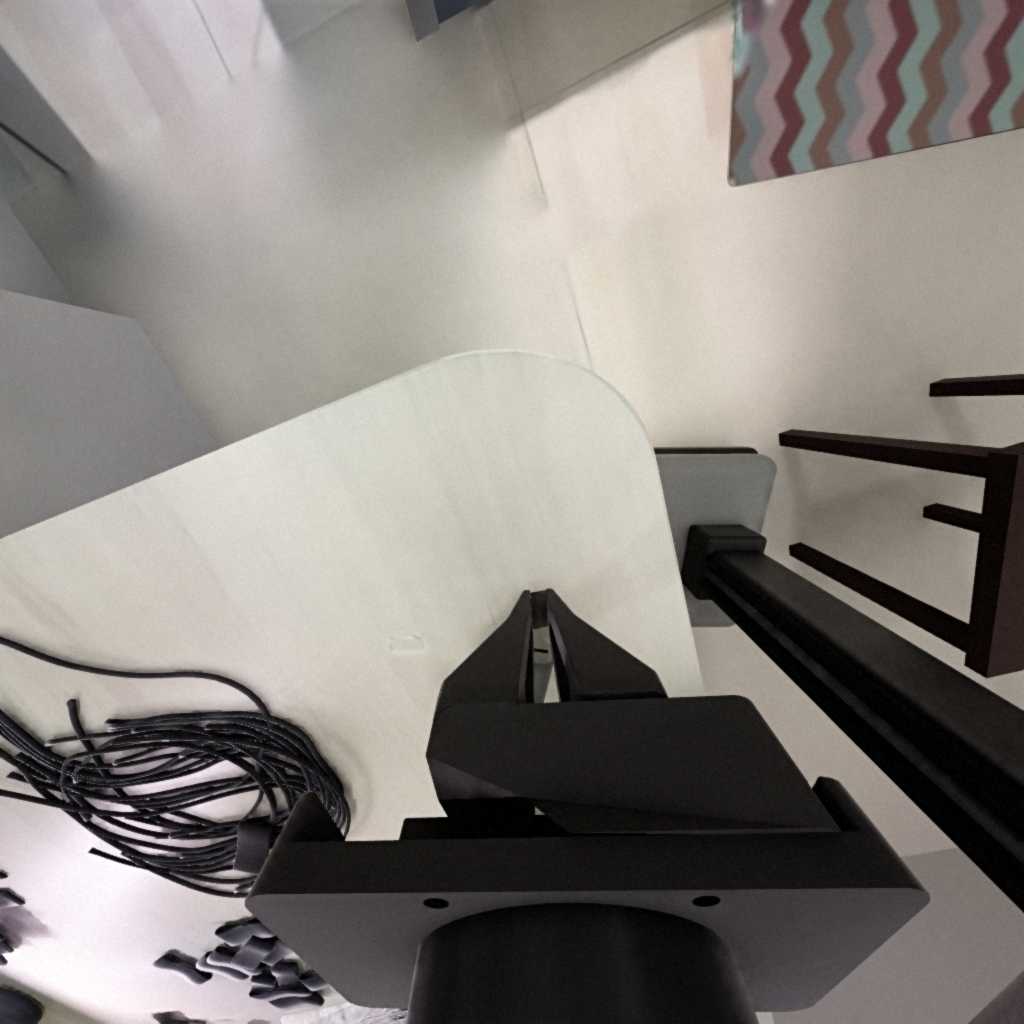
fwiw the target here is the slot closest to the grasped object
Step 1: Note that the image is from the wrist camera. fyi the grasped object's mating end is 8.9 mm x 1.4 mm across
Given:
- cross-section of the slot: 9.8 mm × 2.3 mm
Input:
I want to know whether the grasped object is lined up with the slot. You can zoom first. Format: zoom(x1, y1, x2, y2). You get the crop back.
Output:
zoom(490, 580, 590, 680)
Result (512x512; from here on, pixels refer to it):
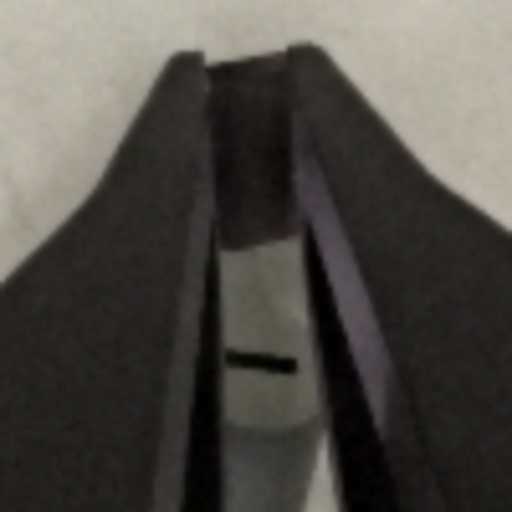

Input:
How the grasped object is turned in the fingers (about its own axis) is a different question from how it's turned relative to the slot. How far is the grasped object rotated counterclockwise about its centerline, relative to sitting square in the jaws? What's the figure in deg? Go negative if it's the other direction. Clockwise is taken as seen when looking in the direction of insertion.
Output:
9

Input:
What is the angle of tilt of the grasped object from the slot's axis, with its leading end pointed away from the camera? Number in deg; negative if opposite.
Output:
5

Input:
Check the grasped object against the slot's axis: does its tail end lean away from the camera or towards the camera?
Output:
Towards

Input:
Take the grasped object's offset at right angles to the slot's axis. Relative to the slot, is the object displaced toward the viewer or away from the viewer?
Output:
Toward the viewer

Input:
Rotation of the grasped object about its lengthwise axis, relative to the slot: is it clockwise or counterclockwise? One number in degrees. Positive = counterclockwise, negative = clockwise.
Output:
9

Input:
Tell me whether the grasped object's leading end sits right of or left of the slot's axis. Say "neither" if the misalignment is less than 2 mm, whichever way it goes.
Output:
neither
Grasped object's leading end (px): [259, 241]
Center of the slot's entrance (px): [249, 360]
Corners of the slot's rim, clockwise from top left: [200, 345], [297, 358], [299, 375], [201, 362]
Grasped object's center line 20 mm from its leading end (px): [243, 64]
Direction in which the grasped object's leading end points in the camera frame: [0.11, 0.93, 0.35]
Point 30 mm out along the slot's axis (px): [307, 106]
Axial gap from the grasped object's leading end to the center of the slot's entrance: 16.0 mm
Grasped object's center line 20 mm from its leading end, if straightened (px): [299, 62]
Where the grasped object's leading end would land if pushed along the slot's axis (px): [229, 375]
